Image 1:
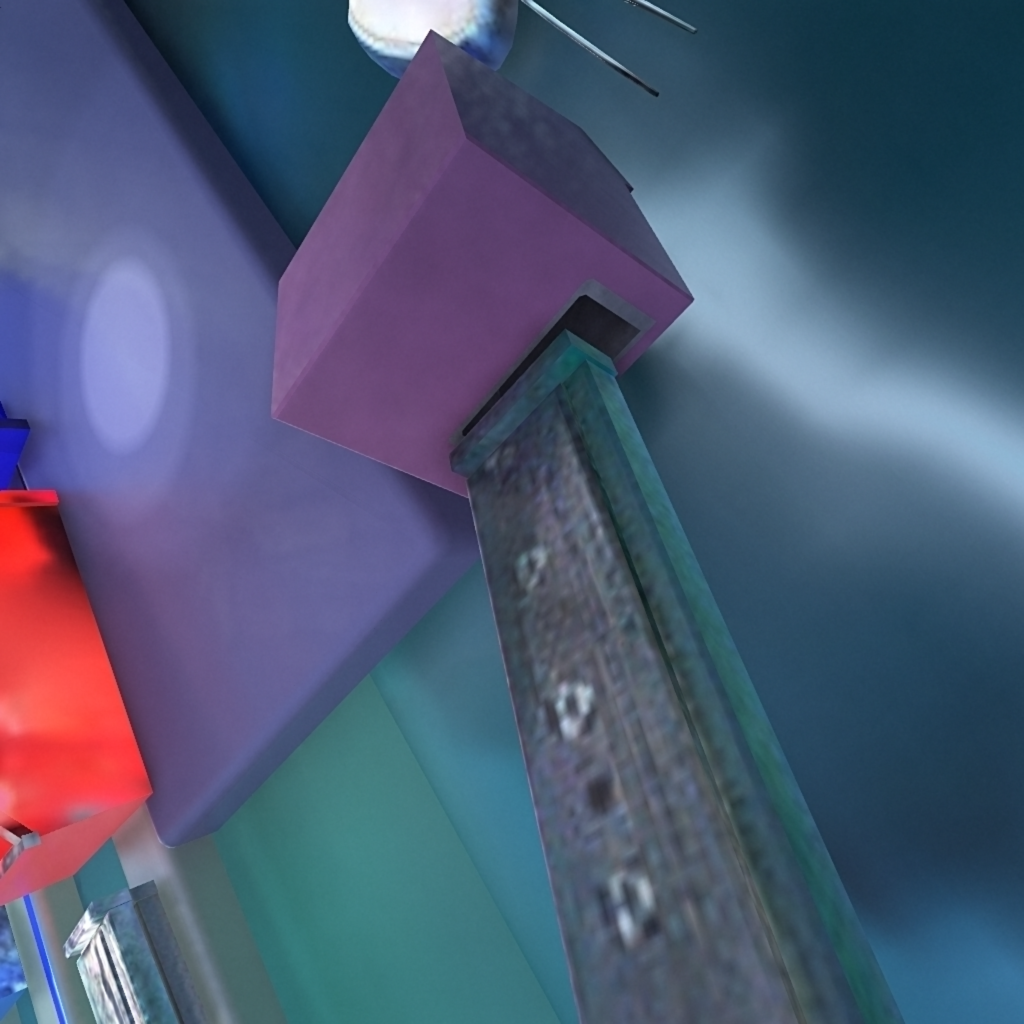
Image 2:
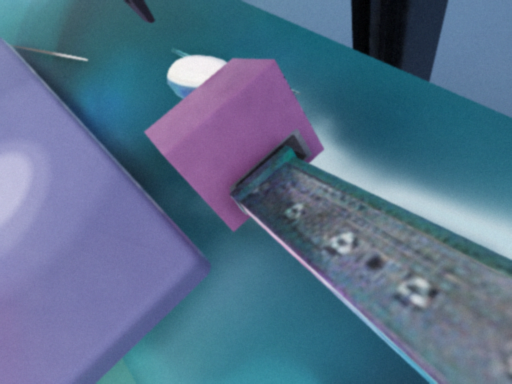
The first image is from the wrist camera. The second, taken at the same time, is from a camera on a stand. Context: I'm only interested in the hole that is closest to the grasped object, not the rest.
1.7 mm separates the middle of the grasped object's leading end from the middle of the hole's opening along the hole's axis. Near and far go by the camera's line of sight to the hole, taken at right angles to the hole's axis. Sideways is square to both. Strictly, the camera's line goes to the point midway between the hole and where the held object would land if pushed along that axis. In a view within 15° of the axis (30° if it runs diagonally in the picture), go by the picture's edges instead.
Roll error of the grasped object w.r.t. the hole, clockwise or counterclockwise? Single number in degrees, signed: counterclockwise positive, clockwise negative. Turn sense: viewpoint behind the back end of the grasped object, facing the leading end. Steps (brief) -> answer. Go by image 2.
Across its leading end, its midline runs from [235, 202] to [291, 154]
Matched to the hole, that would run from [236, 202] to [290, 153]
So it's rolled about 2° clockwise
So: -2
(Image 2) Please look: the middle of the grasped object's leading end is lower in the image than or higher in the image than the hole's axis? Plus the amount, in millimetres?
5.8 mm lower
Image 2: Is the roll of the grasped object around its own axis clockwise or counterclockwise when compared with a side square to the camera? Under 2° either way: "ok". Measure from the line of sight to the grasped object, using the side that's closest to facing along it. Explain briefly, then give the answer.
Across its leading end, its midline runs from [235, 202] to [291, 154]
Square to the camera, that would run from [243, 208] to [284, 146]
So it's rolled about 19° clockwise
So: clockwise
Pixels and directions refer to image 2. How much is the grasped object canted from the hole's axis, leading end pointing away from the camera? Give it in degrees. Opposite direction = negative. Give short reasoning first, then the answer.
Leading end at [263, 177]
50 mm back along its center line: [321, 216]
If it were straight, that would be at [319, 215]
The difference has a component of 1.6 px away from the camera
At about 1.78 px/mm, that's 1.6 / 1.78 = 0.9 mm
Its back end leans asin(0.9 / 50) = 1° that way, so its leading end points towards the camera
So: -1
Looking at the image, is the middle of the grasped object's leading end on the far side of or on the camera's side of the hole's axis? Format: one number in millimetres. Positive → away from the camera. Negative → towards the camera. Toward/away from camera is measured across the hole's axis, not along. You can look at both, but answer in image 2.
-3.2
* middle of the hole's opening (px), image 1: [546, 384]
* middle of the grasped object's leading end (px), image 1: [525, 407]
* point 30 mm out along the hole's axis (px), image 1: [578, 481]
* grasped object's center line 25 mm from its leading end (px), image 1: [550, 488]
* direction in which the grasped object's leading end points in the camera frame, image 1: [-0.19, -0.73, 0.66]
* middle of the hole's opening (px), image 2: [272, 170]
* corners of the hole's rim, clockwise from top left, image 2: [234, 185], [293, 133], [307, 156], [251, 206]
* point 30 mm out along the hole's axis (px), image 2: [302, 189]
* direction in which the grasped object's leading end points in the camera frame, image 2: [-0.45, -0.35, 0.82]
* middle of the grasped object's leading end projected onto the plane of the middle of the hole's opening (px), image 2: [262, 176]
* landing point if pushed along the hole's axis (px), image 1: [524, 402]
